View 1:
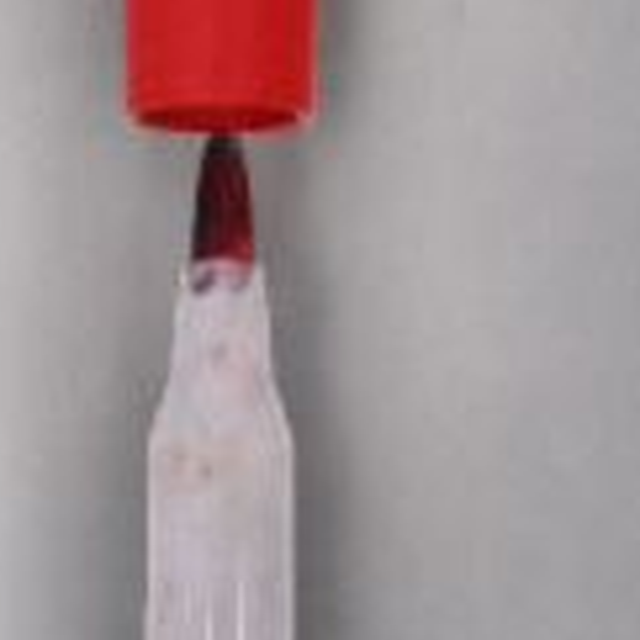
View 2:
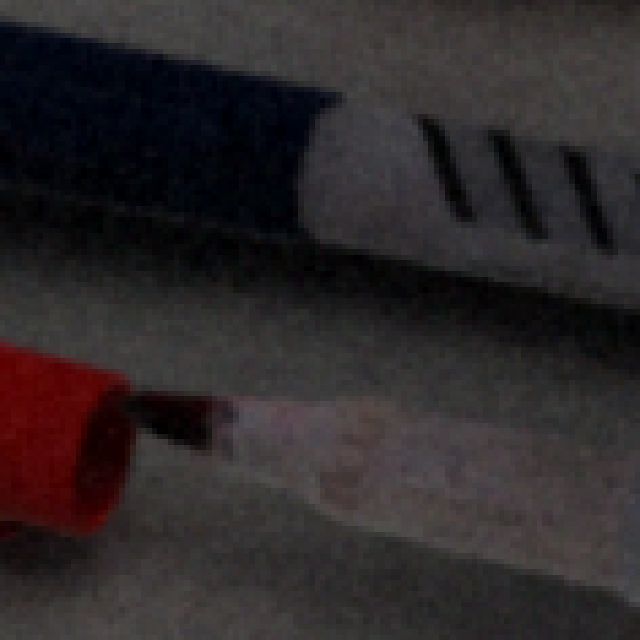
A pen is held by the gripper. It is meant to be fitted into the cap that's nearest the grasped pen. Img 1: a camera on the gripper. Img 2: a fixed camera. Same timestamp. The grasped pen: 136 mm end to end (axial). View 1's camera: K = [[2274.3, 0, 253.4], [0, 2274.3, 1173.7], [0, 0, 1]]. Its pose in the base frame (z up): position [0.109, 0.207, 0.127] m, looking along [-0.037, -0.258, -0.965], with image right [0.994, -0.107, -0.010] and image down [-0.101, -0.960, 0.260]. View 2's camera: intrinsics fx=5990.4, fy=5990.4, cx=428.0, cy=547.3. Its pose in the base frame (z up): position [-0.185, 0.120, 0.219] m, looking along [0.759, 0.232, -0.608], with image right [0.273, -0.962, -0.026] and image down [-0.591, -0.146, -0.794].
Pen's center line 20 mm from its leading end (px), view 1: [220, 511]
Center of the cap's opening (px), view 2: [104, 456]
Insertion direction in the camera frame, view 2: [-0.93, -0.23, 0.30]
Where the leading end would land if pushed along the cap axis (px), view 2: [104, 400]
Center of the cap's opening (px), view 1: [219, 119]
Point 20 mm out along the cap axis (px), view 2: [389, 527]
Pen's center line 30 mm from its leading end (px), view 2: [553, 504]
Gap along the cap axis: 1.2 mm
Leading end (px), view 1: [223, 131]
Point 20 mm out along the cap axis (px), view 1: [220, 489]
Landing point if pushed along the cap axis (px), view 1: [223, 107]
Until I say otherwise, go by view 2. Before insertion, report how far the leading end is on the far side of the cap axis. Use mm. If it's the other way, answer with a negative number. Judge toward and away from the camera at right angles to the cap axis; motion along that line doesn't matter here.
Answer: -2.5
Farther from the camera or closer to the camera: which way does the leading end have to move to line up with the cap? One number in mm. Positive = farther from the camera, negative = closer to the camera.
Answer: 2.5
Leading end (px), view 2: [121, 404]
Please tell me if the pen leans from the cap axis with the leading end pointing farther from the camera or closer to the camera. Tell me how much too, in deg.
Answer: Farther, 1.4°
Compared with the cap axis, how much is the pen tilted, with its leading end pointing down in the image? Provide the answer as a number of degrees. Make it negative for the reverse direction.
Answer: 0.8
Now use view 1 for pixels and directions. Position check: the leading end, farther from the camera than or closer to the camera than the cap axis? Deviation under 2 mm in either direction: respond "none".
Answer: Closer
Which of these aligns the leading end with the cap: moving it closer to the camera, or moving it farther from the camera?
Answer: Farther
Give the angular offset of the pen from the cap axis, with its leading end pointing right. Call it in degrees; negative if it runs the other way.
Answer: 0.6
